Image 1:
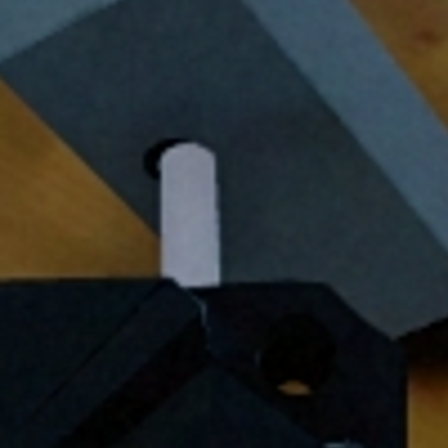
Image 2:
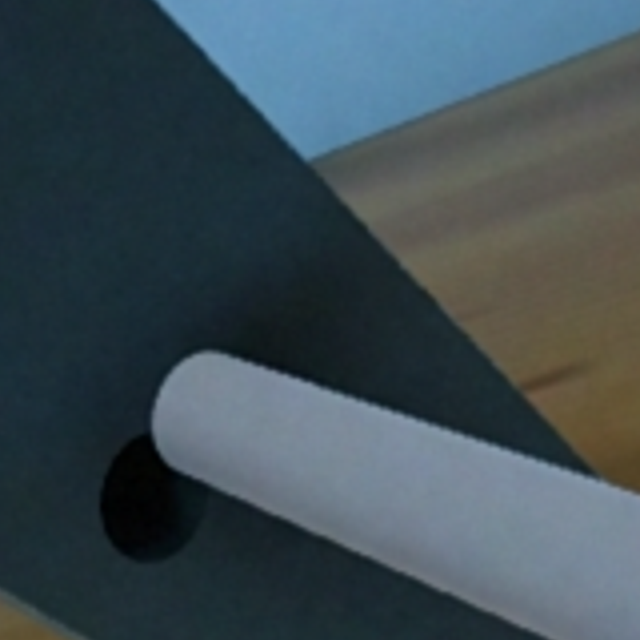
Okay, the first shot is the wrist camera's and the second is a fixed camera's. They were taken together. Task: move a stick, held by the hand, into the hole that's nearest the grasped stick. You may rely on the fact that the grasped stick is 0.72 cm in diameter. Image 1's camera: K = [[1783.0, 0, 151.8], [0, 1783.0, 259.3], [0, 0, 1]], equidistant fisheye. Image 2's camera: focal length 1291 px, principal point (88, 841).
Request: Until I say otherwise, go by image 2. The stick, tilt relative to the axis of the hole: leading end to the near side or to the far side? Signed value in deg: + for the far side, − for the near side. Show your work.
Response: If it were straight, the stick would be seen about 36° from end-on
It's seen about 40° from end-on
Its rear end leans 40 - 36 = 4° to the far side, so its leading end points to the near side
Final answer: -4
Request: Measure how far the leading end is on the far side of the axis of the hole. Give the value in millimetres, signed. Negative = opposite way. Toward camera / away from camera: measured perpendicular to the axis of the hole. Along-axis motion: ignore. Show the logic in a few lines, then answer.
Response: Image 2: leading end at (195, 411), hole at (155, 497)
Image 1: leading end at (187, 159), hole at (174, 161)
Let g be the gap along the axis, d the offset away from image 2's camera, and s the offset downward in image 2
s ≈ -5.8 mm
In image 2 it looks 0.8 mm out along the axis: 0.58 g + 0.81 d + 0.04 s = 0.8
In image 1 it looks 1.7 mm across the axis (right is positive): 0.75 d - 0.66 s = 1.7
Solving: g = 5.7 mm, d = -2.8 mm
Final answer: -2.8
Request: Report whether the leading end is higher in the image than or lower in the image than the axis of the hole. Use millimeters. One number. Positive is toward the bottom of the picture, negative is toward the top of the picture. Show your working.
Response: Leading end at (195, 411), hole at (155, 497)
Gap along the axis ≈ 5.7 mm
Pushed straight in, it lands at (145, 400)
Its miss has a component of 91.0 px toward the top of the picture
Scale that way ≈ 15.68 px/mm
Offset = 91.0 / 15.68 = 5.8 mm
Final answer: -5.8
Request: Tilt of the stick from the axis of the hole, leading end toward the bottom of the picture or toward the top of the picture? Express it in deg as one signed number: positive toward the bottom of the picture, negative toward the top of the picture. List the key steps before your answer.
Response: Leading end at (195, 411)
30 mm back along its center line: (586, 566)
If it were straight, that would be at (583, 497)
The difference has a component of 64.5 px toward the bottom of the picture
At about 23.45 px/mm, that's 64.5 / 23.45 = 2.8 mm
Its rear end leans asin(2.8 / 30) = 5° that way, so its leading end points toward the top of the picture
Final answer: -5
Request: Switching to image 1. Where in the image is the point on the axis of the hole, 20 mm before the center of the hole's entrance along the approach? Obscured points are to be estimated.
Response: (178, 271)
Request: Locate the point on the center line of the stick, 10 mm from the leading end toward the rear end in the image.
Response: (189, 220)
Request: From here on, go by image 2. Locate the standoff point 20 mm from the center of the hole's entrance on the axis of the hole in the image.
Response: (351, 561)
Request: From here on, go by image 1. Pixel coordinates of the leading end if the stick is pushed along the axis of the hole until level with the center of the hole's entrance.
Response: (186, 129)
